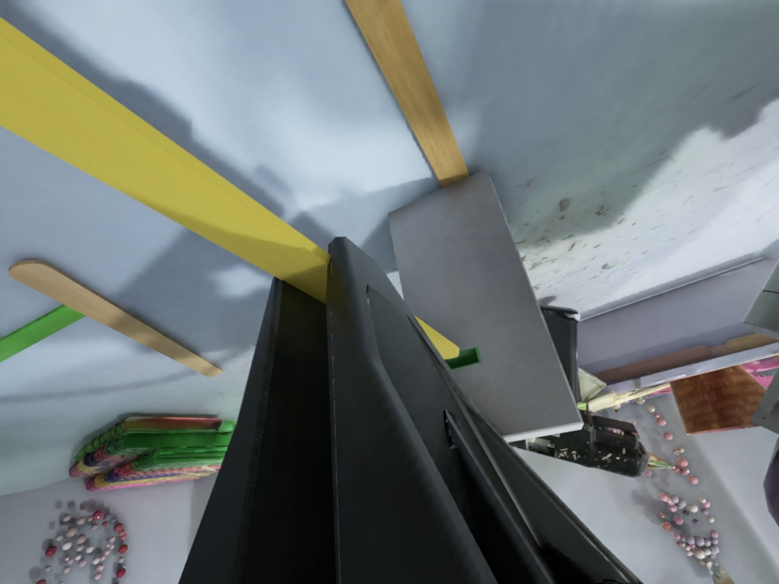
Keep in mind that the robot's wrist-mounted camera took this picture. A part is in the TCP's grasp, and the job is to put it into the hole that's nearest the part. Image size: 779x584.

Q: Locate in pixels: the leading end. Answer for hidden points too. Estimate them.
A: (446, 355)
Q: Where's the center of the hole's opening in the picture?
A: (454, 361)
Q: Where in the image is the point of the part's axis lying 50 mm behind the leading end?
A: (327, 282)
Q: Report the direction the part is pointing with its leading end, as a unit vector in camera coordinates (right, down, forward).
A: [0.58, 0.42, 0.70]
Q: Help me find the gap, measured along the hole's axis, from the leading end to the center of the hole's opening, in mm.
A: 7.6 mm
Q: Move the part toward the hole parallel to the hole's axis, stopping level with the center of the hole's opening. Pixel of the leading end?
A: (453, 360)
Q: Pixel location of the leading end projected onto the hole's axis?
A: (446, 356)
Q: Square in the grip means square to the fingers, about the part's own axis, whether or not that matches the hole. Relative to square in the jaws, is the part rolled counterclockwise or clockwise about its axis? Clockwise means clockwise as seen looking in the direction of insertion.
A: clockwise
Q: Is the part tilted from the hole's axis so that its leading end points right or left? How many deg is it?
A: right, 10°
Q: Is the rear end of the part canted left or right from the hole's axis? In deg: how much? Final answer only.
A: left, 10°
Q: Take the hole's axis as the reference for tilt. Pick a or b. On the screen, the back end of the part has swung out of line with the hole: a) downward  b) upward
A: b
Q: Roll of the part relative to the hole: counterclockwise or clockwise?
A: clockwise
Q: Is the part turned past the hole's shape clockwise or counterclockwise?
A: clockwise
